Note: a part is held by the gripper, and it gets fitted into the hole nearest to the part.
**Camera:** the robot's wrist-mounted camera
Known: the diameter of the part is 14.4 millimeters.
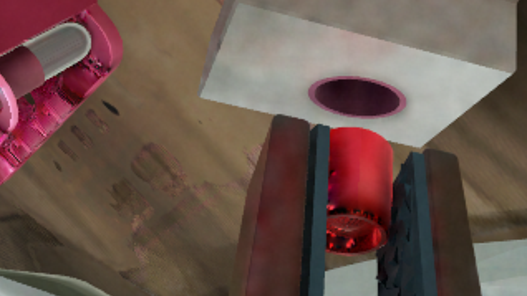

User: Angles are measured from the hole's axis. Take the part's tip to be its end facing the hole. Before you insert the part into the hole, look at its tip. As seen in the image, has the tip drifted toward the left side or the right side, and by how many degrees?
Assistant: The left side, 3 degrees

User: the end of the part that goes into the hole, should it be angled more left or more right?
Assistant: right

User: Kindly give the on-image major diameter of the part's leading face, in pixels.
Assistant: 83

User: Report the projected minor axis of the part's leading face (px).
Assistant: 49

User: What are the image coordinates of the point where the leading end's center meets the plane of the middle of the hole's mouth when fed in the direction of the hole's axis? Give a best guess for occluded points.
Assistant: (359, 81)

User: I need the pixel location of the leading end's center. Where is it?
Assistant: (351, 151)

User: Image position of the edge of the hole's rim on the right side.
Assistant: (400, 103)

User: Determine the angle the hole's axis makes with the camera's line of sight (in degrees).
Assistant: 66

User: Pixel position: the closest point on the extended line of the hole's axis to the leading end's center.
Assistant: (349, 165)

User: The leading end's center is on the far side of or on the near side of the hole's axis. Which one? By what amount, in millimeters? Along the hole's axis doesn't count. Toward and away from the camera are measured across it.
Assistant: 7.4 mm to the near side

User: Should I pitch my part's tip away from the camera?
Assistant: No.

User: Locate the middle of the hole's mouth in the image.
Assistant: (357, 98)

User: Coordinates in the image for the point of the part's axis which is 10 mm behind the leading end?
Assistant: (348, 201)

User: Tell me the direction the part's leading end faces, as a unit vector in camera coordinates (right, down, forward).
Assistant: [0.05, -0.71, 0.70]

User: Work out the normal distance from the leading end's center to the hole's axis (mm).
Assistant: 7.4
